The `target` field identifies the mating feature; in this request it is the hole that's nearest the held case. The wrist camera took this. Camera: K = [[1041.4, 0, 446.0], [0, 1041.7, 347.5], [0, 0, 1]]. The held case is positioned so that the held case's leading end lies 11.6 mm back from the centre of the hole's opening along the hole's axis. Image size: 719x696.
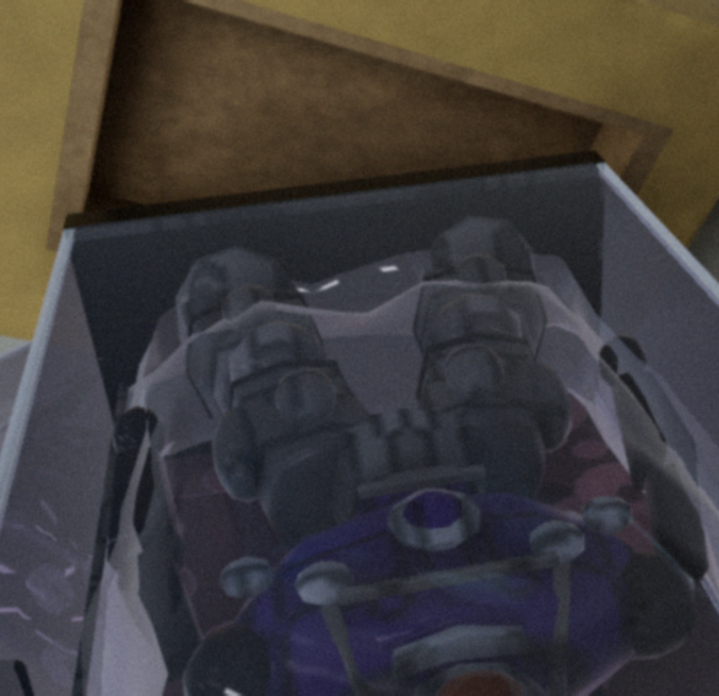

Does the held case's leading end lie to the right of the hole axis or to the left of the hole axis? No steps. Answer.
left
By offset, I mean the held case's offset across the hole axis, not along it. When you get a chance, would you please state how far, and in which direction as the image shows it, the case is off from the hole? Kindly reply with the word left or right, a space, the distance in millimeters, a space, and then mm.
left 3 mm
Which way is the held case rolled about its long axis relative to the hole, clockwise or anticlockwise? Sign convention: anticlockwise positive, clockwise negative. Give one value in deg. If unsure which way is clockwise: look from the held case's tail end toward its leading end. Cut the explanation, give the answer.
22
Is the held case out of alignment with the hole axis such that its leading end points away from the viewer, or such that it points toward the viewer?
away
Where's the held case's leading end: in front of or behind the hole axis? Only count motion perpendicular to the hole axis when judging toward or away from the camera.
behind
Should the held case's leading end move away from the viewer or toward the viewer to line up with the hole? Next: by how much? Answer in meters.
toward, 0.016 m
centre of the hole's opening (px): (359, 189)
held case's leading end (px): (354, 307)
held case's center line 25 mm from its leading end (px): (374, 384)
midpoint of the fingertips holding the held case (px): (476, 694)
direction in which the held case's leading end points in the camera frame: [-0.20, -0.50, 0.85]
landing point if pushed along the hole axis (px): (350, 267)
